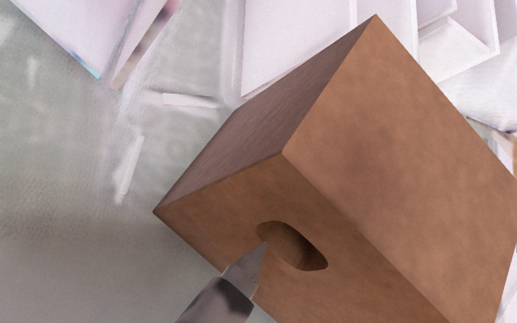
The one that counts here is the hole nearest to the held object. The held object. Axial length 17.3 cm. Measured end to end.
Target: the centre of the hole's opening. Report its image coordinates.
(290, 246)
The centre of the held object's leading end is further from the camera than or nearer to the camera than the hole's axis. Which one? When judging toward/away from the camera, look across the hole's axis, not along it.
Further
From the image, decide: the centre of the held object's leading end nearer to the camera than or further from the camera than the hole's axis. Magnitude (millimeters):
3 mm further
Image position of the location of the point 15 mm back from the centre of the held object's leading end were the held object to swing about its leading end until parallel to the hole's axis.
(236, 289)
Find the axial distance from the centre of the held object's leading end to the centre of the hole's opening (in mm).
1
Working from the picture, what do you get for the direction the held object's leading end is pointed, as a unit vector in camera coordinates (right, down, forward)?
[0.52, -0.68, 0.51]
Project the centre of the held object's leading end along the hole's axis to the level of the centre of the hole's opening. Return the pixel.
(268, 238)
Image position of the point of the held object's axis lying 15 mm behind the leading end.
(234, 289)
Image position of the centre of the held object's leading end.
(266, 241)
